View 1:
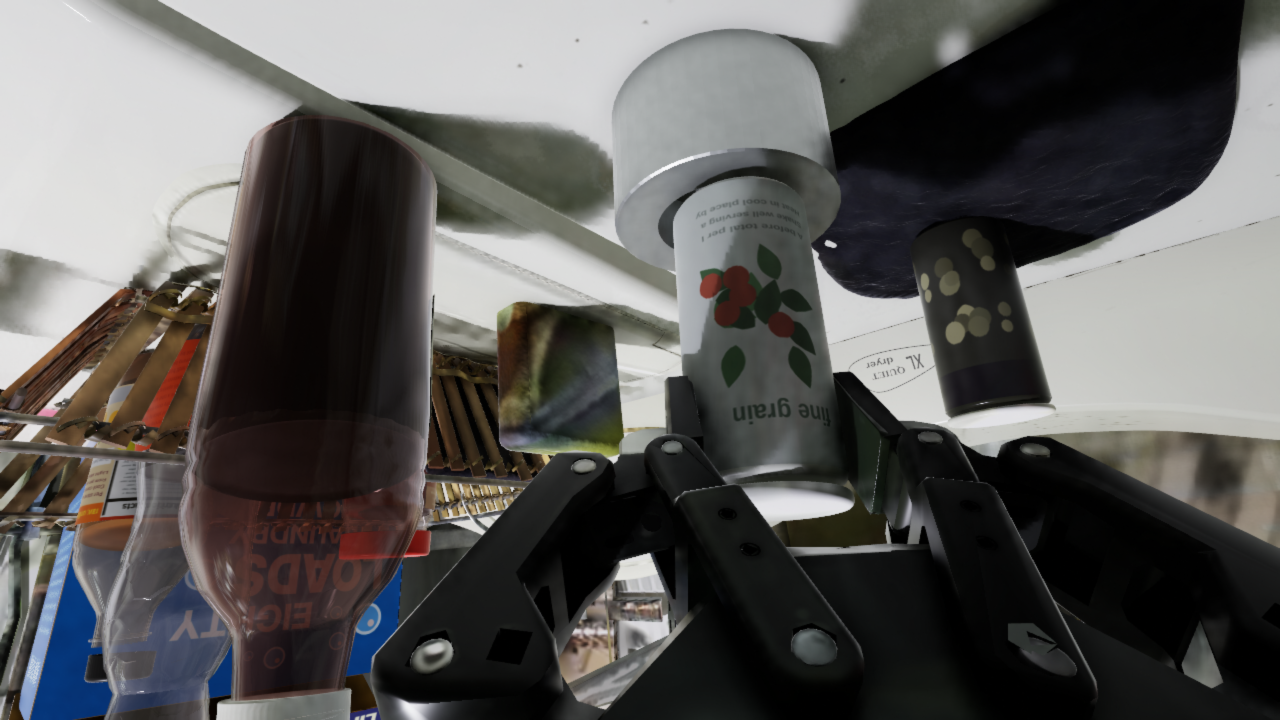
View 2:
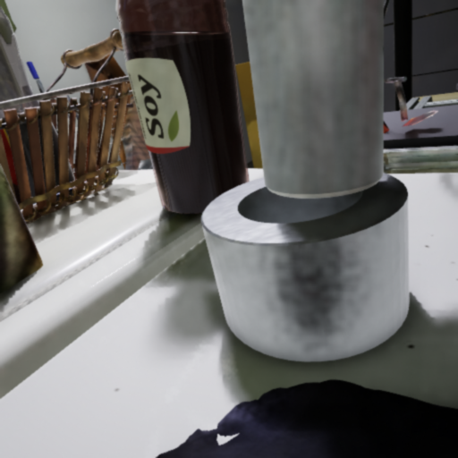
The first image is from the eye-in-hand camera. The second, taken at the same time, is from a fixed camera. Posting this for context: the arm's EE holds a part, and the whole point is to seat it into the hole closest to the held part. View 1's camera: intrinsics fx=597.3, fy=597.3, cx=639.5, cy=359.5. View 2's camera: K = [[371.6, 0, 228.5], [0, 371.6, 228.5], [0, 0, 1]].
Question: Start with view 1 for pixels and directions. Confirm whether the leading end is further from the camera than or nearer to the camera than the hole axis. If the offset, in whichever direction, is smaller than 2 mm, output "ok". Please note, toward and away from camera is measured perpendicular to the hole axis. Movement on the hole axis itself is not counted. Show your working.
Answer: View 1: leading end at [737, 216], hole at [725, 223]
View 2: leading end at [322, 182], hole at [297, 197]
Let g be the gap along the axis, d the offset away from view 1's camera, and s the offset to the right in view 1
s ≈ 4.1 mm
In view 1 it looks -1.6 mm out along the axis: 0.85 g + 0.52 d - 0.01 s = -1.6
In view 2 it looks 9.6 mm across the axis (right is positive): -0.83 d + 0.56 s = 9.6
Solving: g = 3.5 mm, d = -8.8 mm
Final answer: nearer
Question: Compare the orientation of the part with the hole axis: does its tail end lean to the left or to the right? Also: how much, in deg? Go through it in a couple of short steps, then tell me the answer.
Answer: Leading end at [737, 216]
50 mm back along its center line: [751, 362]
If it were straight, that would be at [754, 364]
The difference has a component of 3.1 px to the left
At about 3.54 px/mm, that's 3.1 / 3.54 = 0.9 mm
Its tail end leans asin(0.9 / 50) = 1° that way, so its leading end points to the right
Final answer: left, 1°
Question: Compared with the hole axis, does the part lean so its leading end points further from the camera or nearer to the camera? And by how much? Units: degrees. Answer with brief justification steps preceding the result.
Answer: If it were straight, the part would be seen about 58° from end-on
It's seen about 55° from end-on
Its tail end leans 58 - 55 = 3° nearer to the camera, so its leading end points further from the camera
Final answer: further, 3°
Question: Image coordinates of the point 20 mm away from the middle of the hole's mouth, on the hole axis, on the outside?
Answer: [731, 276]
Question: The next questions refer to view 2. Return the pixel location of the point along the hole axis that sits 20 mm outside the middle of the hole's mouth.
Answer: [290, 144]
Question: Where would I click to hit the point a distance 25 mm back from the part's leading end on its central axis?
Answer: [317, 112]
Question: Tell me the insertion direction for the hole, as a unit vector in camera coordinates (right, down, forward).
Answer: [0.20, 0.90, 0.39]
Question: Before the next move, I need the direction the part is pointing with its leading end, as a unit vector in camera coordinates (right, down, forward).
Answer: [0.16, 0.92, 0.36]
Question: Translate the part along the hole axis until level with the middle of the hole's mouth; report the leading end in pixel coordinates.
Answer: [323, 192]
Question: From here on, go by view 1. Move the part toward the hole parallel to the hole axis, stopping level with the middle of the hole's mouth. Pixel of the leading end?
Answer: [736, 206]
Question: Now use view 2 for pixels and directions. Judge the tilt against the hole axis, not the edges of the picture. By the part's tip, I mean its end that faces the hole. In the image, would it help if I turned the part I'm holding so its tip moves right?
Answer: Yes
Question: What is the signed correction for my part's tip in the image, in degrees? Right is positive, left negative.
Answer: 2°
